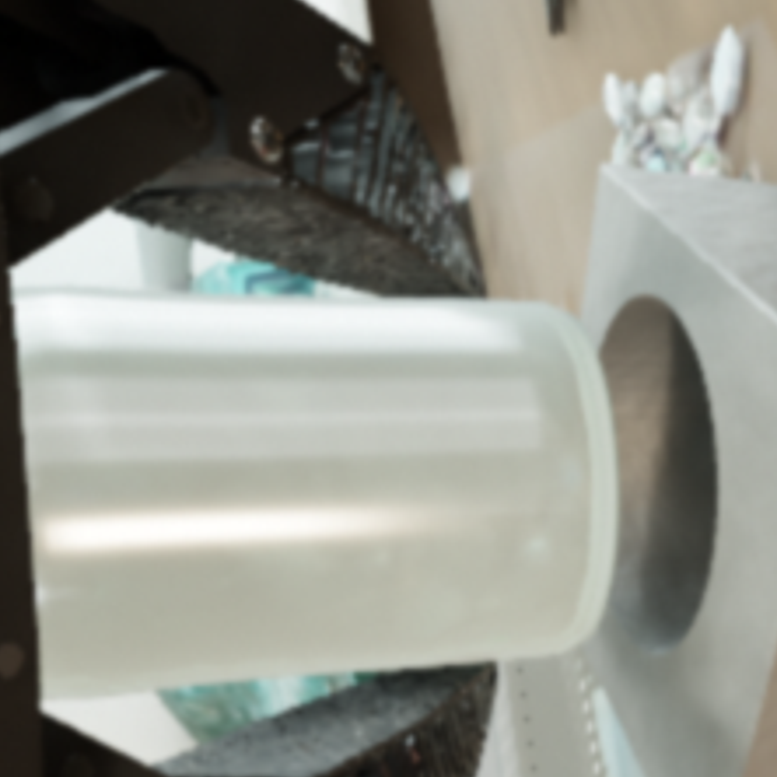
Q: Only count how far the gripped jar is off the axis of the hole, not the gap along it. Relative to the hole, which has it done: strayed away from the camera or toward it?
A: away
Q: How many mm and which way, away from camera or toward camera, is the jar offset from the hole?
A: 10.2 mm away from the camera.
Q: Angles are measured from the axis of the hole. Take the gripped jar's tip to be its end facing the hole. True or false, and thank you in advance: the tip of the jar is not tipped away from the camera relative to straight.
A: True
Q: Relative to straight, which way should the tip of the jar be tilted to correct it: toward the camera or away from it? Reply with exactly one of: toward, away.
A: away
